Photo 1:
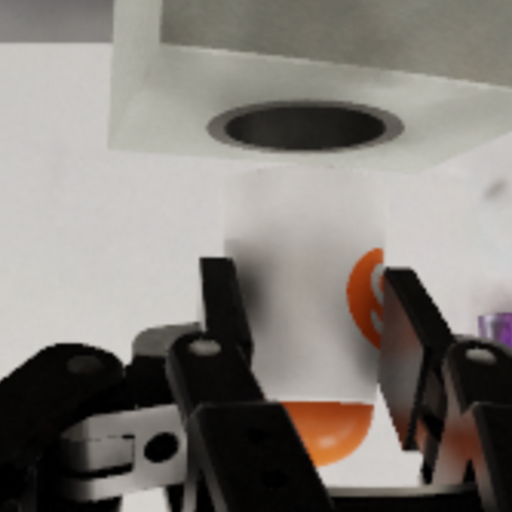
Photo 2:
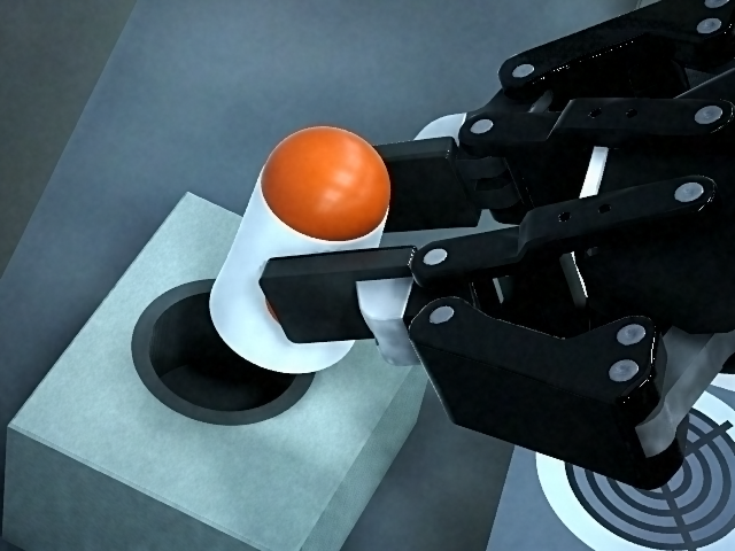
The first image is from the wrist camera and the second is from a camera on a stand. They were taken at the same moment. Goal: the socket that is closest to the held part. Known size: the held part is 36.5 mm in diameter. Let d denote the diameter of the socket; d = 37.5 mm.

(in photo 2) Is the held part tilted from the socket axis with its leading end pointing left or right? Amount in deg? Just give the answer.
5 degrees left
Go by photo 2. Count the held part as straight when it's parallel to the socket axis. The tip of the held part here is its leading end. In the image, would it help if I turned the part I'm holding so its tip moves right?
Yes
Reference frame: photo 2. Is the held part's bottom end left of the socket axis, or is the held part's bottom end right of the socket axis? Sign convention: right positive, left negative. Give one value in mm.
12.6
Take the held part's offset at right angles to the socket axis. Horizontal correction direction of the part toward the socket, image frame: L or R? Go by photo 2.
L
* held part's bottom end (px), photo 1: (304, 192)
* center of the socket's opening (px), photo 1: (305, 130)
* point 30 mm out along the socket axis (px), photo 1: (305, 259)
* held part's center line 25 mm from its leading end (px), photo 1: (303, 309)
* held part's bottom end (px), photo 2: (284, 312)
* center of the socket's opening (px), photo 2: (224, 350)
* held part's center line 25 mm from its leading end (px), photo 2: (306, 246)
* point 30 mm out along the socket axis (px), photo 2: (237, 271)
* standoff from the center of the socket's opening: 17.3 mm
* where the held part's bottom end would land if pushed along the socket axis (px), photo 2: (275, 357)
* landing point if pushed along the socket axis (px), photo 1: (303, 114)
